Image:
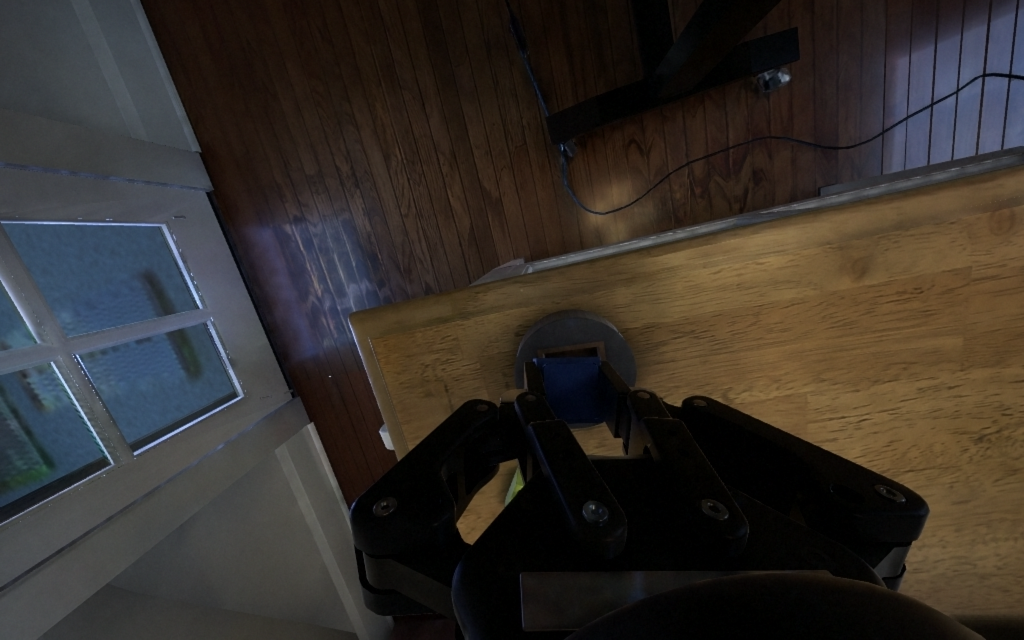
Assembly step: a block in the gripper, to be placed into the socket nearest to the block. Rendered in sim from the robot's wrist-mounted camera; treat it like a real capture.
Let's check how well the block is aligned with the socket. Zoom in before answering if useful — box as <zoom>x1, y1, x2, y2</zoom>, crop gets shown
<zoom>470, 250, 650, 430</zoom>
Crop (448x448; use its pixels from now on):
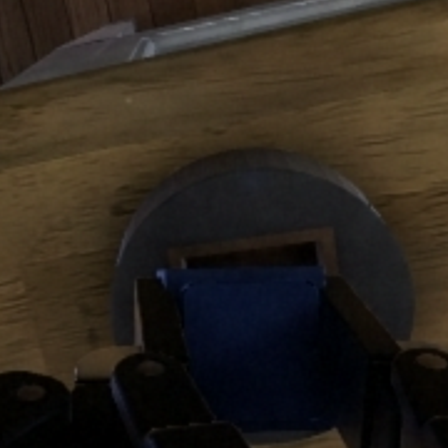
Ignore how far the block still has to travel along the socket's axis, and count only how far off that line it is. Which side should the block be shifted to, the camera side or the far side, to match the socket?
The far side, 3.4 mm.
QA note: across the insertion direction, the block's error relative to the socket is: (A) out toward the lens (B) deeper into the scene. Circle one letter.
A
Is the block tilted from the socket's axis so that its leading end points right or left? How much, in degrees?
Left, 10°
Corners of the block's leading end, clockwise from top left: [156, 269], [299, 266], [306, 413], [161, 417]
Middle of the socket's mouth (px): [259, 313]
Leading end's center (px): [231, 340]
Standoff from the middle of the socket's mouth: 19.1 mm
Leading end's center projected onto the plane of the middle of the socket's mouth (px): [226, 304]
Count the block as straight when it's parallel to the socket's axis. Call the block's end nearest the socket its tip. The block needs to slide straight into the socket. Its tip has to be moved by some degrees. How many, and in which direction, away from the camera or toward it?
20 degrees, toward the camera.
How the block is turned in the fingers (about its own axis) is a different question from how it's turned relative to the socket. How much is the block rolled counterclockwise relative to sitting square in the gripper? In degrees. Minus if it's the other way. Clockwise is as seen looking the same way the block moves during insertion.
1
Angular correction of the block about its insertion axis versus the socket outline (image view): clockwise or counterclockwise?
counterclockwise
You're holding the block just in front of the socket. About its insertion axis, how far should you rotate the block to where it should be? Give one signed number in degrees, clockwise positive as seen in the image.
-8°
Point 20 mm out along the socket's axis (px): [267, 352]
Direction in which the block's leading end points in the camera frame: [-0.02, 0.12, 0.99]
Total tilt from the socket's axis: 23°
